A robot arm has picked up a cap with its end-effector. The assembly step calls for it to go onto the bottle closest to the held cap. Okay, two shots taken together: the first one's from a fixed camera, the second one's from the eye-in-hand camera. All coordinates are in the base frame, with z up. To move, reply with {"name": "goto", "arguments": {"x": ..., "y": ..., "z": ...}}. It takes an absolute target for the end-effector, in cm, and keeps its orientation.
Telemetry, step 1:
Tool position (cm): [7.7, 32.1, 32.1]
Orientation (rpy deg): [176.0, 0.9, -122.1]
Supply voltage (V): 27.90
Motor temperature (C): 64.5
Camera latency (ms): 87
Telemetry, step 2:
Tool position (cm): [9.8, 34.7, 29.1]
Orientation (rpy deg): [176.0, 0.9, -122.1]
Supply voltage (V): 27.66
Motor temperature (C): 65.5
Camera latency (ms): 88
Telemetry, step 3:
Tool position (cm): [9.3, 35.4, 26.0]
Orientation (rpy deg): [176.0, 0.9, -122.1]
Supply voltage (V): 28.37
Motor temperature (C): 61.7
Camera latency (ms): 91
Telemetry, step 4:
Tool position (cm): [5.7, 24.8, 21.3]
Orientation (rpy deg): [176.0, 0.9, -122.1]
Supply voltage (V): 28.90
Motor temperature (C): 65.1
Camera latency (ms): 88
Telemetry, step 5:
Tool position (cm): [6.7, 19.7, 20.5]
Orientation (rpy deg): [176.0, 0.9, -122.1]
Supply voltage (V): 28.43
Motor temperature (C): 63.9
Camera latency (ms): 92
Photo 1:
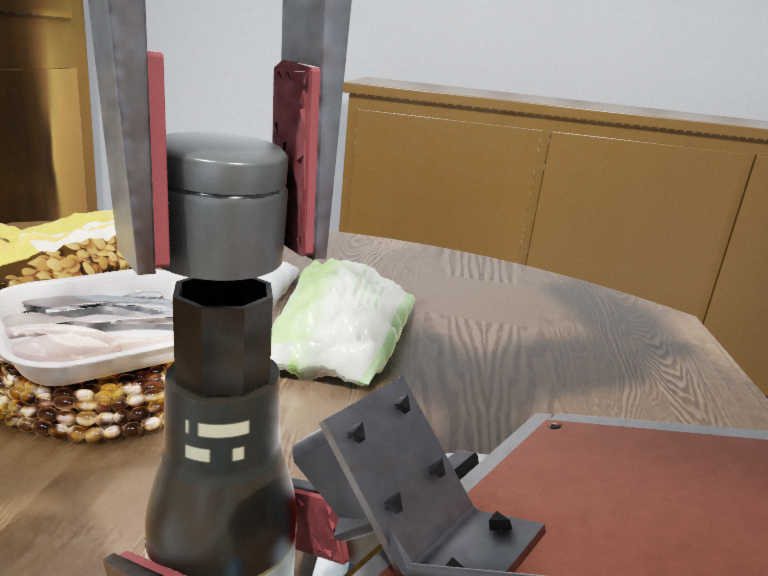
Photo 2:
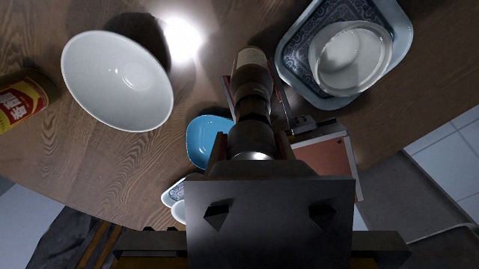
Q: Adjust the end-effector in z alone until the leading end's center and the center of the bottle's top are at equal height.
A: {"name": "goto", "arguments": {"x": 6.7, "y": 19.7, "z": 19.5}}
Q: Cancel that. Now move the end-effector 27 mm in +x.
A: {"name": "goto", "arguments": {"x": 9.4, "y": 19.7, "z": 20.5}}
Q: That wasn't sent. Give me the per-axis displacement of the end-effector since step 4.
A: [1.0, -5.1, -0.8]
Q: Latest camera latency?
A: 92 ms
